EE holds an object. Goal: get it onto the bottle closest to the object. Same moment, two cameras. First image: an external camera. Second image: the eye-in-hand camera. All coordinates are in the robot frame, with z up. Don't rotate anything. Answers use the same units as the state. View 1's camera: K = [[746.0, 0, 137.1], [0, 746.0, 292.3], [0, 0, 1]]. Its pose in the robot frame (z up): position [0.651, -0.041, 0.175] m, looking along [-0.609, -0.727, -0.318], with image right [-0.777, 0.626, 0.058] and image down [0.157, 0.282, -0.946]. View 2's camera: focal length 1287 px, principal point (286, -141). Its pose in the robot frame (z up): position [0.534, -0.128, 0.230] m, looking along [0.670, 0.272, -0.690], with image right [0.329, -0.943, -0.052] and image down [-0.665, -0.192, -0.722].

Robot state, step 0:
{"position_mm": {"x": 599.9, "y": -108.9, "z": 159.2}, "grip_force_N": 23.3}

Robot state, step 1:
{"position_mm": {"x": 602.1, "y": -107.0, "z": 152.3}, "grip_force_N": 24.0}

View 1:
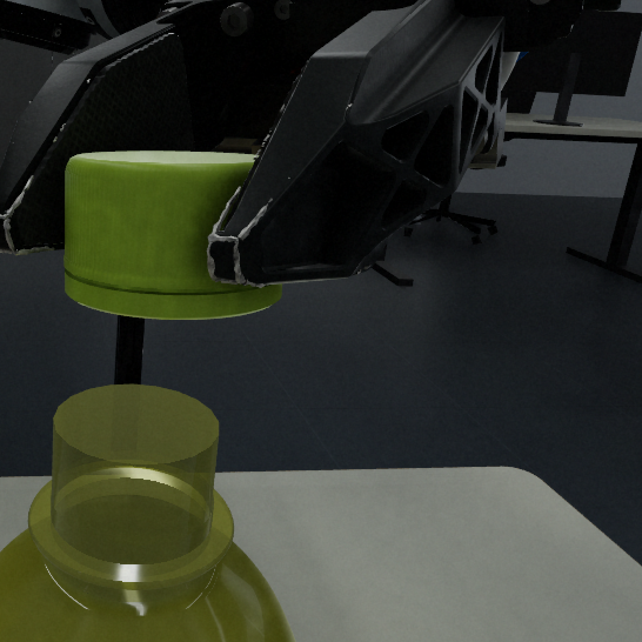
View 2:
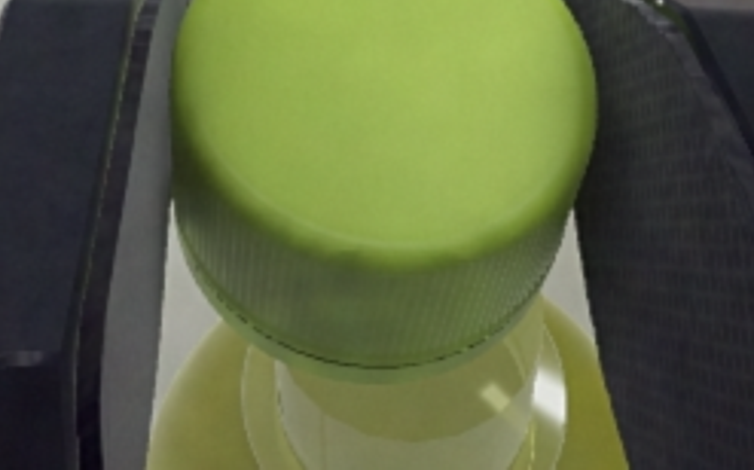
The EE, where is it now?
{"x": 602.1, "y": -107.0, "z": 152.3}
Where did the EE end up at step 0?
{"x": 599.9, "y": -108.9, "z": 159.2}
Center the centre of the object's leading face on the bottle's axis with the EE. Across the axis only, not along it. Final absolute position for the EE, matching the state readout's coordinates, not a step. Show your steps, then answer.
Now at {"x": 602.1, "y": -107.0, "z": 152.3}
Move by {"x": 2.5, "y": -2.9, "z": 0.0}
x: 602.1 + 2.5 = 604.6
y: -107.0 - 2.9 = -109.9
z: 152.3 + 0.0 = 152.3
Final answer: {"x": 604.6, "y": -109.9, "z": 152.3}
